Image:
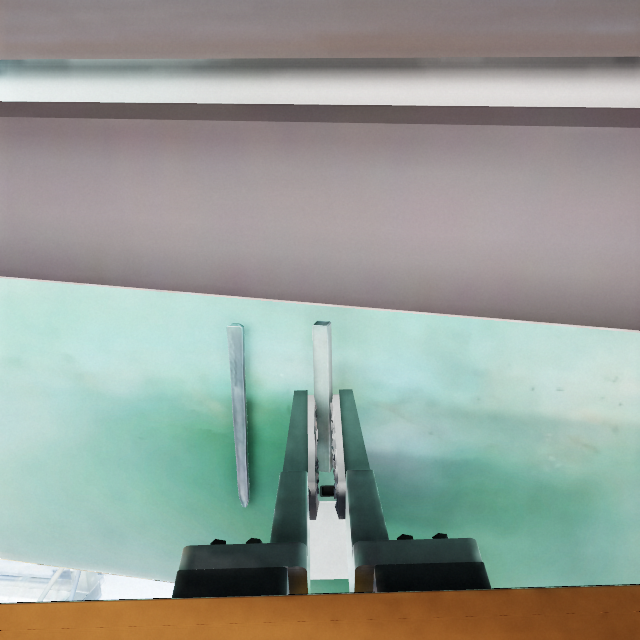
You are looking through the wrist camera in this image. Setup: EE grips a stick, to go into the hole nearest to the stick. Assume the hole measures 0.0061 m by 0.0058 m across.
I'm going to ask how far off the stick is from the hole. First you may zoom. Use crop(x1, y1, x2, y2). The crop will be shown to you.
crop(270, 390, 420, 540)
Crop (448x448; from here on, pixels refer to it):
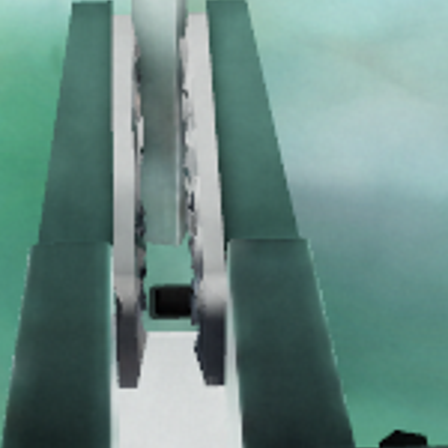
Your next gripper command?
Tilt the stick's back end 2.8° further from the camera, pivoting on its leading end. Roll it 15.7° anticlockwise, as seen from its back end. Move the stick 2 mm to the right. Then push it straight in.
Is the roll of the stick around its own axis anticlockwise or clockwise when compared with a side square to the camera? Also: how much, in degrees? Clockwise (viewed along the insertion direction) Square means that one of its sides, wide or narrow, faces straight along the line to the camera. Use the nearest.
Hard to tell from this view: somewhere between 36.0° clockwise and 8.0° clockwise. A closer look or another angle would help.
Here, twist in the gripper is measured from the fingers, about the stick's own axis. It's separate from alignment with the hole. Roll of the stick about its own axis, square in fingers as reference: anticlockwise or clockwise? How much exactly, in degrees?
Hard to tell from this view: probably between 37.0° clockwise and 9.0° clockwise. I'd look again from closer, or from another side.
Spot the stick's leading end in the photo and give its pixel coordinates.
(164, 233)
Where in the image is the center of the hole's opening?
(179, 301)
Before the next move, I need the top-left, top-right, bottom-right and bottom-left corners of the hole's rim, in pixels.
(155, 288), (204, 287), (205, 315), (155, 316)
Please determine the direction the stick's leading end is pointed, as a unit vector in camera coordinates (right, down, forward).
[0.02, 0.95, 0.30]
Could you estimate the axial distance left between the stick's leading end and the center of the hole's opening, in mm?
9
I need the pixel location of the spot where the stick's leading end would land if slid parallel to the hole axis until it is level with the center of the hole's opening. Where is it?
(166, 303)
